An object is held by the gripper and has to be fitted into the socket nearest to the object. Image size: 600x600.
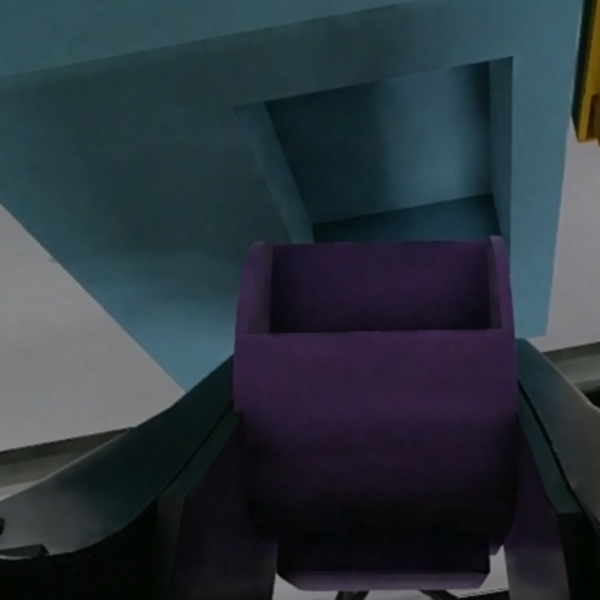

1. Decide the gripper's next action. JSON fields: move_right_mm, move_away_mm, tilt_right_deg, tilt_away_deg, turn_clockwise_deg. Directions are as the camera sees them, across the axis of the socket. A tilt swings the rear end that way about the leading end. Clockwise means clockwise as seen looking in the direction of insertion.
{"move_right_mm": 4.0, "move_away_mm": 0.5, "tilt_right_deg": 8, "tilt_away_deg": -3, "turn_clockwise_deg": -4}

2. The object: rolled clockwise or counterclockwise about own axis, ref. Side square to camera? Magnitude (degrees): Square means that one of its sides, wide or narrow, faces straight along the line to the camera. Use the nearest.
2.1° counterclockwise
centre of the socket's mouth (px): (397, 207)
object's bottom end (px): (383, 283)
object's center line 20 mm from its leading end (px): (384, 413)
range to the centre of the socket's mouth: 15.3 cm
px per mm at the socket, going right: 6.4
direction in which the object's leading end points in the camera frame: [-0.01, -0.92, 0.40]
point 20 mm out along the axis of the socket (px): (417, 324)
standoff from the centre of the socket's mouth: 13 mm
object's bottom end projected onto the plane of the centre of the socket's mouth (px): (372, 209)
